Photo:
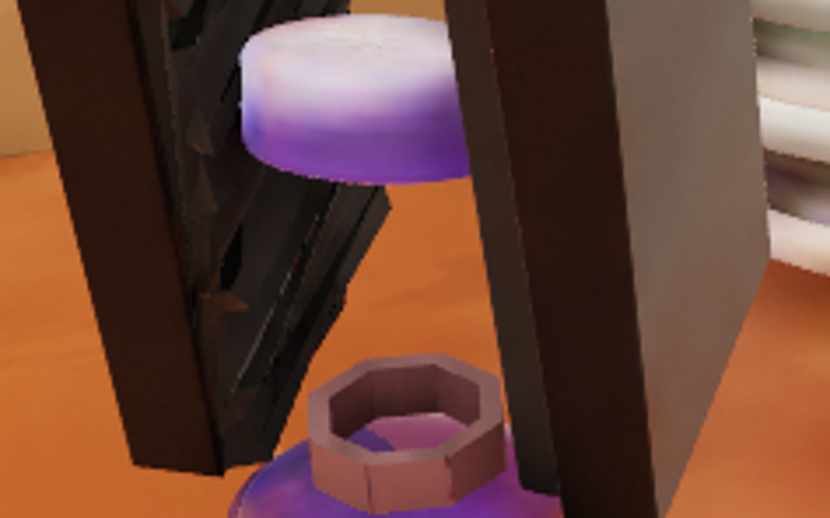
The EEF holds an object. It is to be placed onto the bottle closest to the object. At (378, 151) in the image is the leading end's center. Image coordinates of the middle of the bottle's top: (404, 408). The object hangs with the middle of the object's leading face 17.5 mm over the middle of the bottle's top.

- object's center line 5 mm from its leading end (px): (378, 77)
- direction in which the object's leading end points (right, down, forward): [0.01, 0.96, 0.29]
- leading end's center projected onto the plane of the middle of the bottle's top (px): (403, 378)
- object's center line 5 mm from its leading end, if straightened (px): (370, 84)
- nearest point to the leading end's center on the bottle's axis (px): (378, 179)
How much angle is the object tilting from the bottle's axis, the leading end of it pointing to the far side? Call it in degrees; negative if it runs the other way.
-13
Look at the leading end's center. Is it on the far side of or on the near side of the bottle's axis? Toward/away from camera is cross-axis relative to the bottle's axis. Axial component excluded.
far side
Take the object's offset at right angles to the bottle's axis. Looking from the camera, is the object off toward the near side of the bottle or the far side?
Far side
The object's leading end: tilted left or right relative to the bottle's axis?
left
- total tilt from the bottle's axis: 15 degrees
